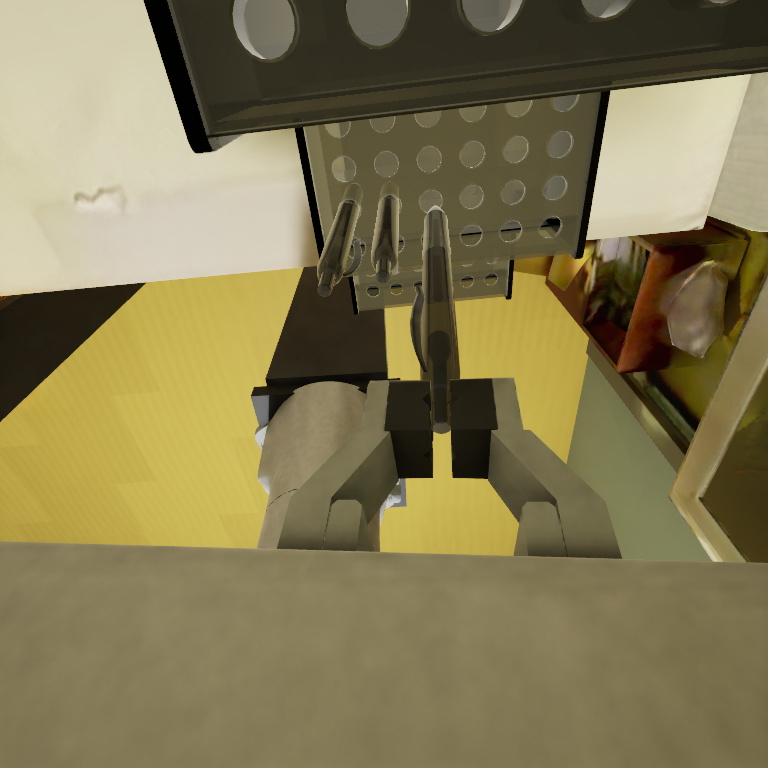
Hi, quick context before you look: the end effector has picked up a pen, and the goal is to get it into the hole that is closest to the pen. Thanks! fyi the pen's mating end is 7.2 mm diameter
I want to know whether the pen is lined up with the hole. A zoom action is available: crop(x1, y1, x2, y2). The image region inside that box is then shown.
crop(380, 160, 480, 260)
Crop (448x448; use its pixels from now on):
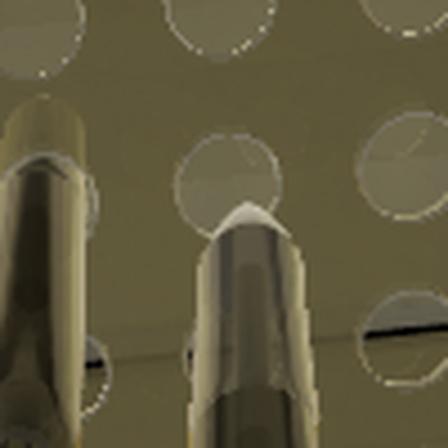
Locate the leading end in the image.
(248, 218)
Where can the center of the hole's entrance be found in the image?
(228, 189)
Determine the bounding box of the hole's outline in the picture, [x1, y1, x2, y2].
[179, 136, 278, 239]
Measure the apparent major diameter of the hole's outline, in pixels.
105
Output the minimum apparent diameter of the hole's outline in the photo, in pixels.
96
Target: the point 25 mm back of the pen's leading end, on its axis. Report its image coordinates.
(250, 309)
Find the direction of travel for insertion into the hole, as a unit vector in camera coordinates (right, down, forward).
[-0.02, -0.57, 0.82]
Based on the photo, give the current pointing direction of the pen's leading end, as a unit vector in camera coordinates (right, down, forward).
[0.08, -0.64, 0.76]
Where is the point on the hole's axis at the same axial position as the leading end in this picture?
(245, 227)
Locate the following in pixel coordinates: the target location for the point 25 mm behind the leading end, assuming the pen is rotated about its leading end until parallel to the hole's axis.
(278, 286)
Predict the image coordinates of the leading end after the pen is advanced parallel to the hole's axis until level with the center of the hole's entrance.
(231, 181)
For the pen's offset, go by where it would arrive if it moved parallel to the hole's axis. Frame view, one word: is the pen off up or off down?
up
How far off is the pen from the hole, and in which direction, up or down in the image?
0.8 mm up
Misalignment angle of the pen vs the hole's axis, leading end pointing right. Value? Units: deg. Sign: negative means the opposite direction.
6
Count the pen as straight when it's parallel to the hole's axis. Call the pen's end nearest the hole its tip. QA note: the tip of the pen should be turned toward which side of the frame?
Left
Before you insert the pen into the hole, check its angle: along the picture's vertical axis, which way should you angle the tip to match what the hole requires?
Down
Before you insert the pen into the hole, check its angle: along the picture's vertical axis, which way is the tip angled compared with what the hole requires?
Up
